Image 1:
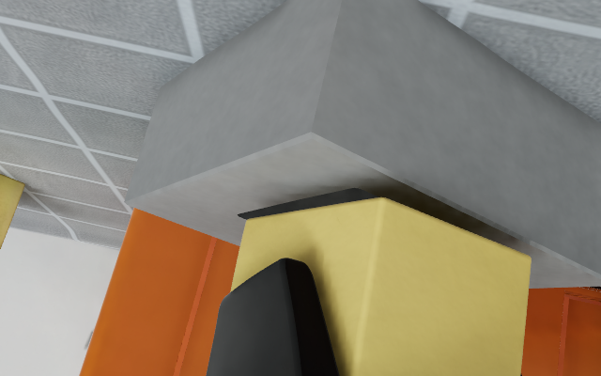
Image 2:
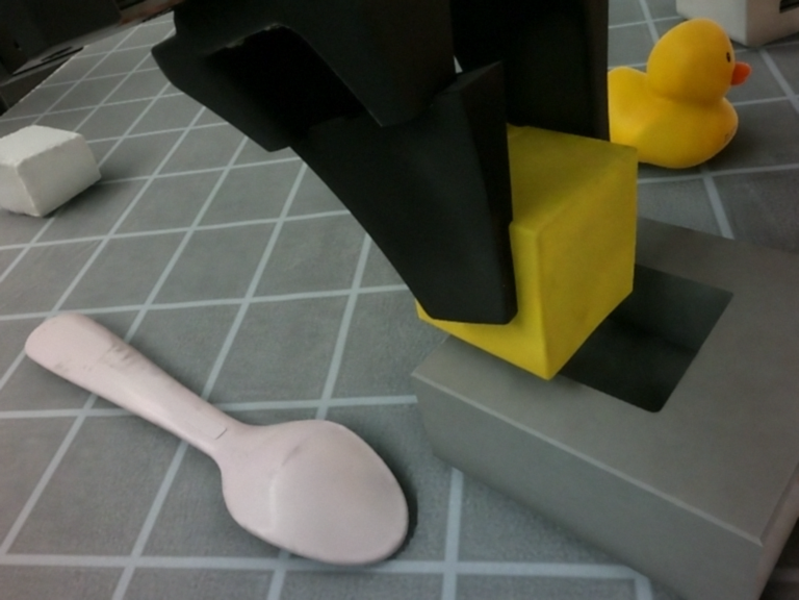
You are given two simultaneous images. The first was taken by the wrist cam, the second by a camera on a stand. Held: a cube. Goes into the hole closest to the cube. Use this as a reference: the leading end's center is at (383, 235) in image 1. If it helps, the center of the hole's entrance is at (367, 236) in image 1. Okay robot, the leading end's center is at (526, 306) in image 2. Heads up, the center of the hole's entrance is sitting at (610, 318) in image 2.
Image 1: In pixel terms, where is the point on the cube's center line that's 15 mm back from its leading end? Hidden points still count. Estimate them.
(370, 324)
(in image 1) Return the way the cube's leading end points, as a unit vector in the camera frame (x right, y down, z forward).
[0.17, -0.95, 0.27]
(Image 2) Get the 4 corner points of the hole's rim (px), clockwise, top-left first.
(575, 246), (739, 293), (656, 415), (484, 343)
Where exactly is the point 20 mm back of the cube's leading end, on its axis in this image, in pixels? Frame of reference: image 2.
(521, 230)
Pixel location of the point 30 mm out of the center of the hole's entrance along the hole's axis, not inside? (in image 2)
(608, 205)
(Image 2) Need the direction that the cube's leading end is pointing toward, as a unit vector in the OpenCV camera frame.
[0.16, 0.78, 0.60]
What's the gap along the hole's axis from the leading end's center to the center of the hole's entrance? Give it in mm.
4.3 mm
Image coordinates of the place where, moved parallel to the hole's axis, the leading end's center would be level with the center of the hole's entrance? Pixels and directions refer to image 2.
(527, 320)
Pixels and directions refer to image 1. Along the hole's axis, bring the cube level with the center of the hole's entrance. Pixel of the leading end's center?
(387, 212)
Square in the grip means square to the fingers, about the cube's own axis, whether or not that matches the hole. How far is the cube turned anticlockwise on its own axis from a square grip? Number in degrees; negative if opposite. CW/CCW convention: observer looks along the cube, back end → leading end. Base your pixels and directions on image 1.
-6.0
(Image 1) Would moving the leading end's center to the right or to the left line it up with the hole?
left
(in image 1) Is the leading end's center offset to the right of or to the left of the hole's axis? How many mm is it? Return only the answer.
right, 2.7 mm
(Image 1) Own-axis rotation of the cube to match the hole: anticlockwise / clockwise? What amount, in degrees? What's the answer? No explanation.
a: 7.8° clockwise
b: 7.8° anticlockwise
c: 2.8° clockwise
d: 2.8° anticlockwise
d
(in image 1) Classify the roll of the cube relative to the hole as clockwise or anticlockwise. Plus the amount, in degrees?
clockwise, 2.8°
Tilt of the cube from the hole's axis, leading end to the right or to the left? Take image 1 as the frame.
left
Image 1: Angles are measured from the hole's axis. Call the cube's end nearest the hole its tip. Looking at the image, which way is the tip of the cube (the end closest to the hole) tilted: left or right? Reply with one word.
left
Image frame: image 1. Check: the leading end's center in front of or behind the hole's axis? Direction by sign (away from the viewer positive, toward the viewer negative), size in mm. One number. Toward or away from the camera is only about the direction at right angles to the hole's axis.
-17.9
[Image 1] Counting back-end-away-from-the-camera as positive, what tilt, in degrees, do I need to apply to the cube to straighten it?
-2.6 degrees
